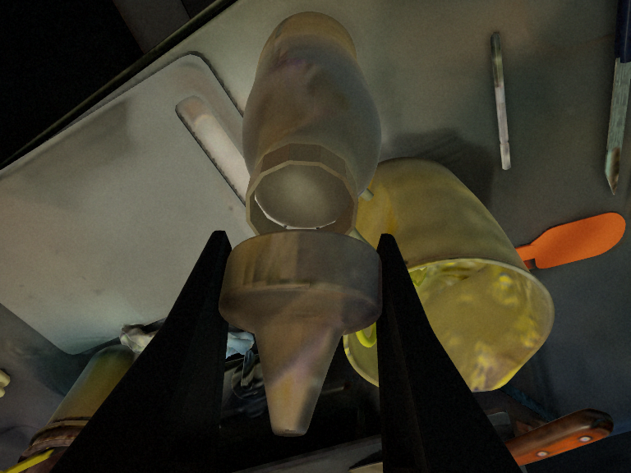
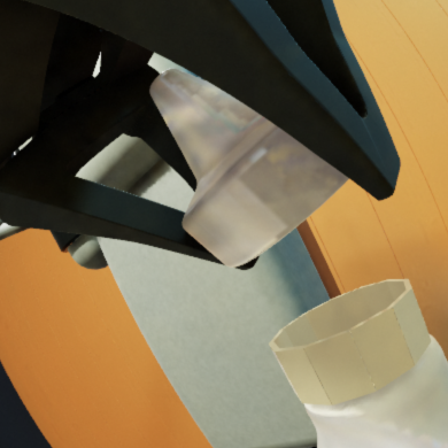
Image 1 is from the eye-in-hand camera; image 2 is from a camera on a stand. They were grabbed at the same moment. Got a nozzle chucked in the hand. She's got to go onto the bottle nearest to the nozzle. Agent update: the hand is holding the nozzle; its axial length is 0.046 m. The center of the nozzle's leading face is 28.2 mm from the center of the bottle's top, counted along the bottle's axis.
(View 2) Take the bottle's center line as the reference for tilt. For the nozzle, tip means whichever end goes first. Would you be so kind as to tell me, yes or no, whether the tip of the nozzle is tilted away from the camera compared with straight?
Yes
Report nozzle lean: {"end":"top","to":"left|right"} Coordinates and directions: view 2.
{"end":"top","to":"left"}
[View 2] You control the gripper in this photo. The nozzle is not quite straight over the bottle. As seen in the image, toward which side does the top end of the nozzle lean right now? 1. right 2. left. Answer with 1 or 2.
2
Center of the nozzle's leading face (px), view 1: (304, 263)
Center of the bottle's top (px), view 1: (301, 211)
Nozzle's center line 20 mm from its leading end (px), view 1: (302, 329)
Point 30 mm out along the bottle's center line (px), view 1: (298, 267)
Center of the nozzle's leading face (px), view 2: (294, 205)
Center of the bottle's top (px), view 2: (339, 310)
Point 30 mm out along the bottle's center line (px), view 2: (287, 201)
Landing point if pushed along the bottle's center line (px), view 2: (344, 309)
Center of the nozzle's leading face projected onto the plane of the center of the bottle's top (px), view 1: (306, 211)
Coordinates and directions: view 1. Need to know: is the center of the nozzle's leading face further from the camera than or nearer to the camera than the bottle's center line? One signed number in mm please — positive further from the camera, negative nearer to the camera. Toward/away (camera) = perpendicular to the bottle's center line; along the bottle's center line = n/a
0
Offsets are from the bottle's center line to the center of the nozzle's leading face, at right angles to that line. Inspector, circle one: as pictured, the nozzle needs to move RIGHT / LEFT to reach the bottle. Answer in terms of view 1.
Left
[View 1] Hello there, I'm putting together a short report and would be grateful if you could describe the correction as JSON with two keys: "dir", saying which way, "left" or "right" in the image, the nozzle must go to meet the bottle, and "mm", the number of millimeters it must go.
{"dir": "left", "mm": 2}
